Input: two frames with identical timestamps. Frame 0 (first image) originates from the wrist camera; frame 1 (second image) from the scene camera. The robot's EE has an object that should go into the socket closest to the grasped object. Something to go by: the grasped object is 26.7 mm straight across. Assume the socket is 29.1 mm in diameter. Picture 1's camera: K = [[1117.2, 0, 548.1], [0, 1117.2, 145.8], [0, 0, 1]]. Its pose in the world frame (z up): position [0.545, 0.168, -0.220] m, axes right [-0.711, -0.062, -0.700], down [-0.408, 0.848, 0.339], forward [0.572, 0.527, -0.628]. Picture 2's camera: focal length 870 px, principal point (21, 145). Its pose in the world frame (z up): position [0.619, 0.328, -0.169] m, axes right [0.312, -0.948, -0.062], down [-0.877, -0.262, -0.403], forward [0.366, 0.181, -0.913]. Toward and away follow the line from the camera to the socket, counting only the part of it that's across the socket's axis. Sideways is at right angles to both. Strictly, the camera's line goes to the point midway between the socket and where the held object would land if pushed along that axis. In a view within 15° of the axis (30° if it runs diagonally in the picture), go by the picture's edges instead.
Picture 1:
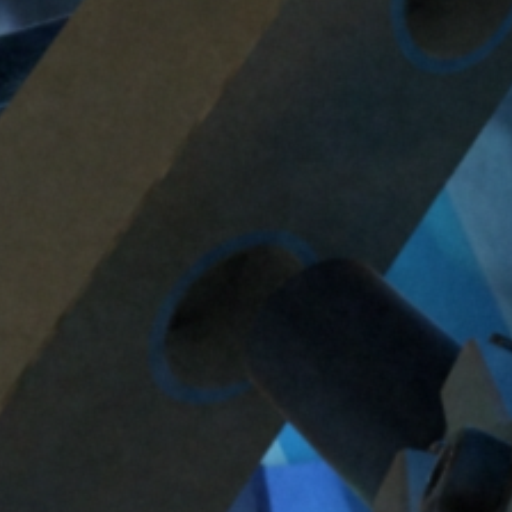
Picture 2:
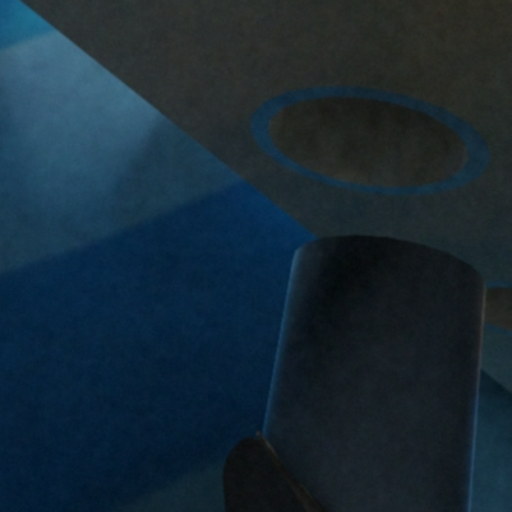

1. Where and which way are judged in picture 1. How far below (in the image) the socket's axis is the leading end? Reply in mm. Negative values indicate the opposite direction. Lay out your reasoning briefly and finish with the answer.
Leading end at (316, 329), socket at (240, 318)
Gap along the axis ≈ 18.4 mm
Pushed straight in, it lands at (255, 276)
Its miss has a component of 40.9 px up in the image
Scale that way ≈ 5.86 px/mm
Offset = 40.9 / 5.86 = 7.0 mm
=> -7.0

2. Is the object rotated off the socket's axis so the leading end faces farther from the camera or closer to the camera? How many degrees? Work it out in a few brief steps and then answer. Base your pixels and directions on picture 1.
Leading end at (316, 329)
20 mm back along its center line: (385, 394)
If it were straight, that would be at (392, 393)
The difference has a component of 3.8 px closer to the camera
At about 3.61 px/mm, that's 3.8 / 3.61 = 1.1 mm
Its back end leans asin(1.1 / 20) = 3° that way, so its leading end points farther from the camera
=> 3° farther

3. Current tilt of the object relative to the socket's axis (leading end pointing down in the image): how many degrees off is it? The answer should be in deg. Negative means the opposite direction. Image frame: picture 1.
-2
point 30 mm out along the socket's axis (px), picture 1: (342, 409)
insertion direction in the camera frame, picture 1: [-0.71, -0.41, 0.57]
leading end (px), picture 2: (385, 274)
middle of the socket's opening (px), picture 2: (363, 145)
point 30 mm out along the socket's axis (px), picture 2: (328, 327)
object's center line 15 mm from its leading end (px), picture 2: (373, 370)
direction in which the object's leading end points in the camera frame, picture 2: [0.29, -0.86, 0.43]
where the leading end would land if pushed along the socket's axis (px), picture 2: (403, 166)
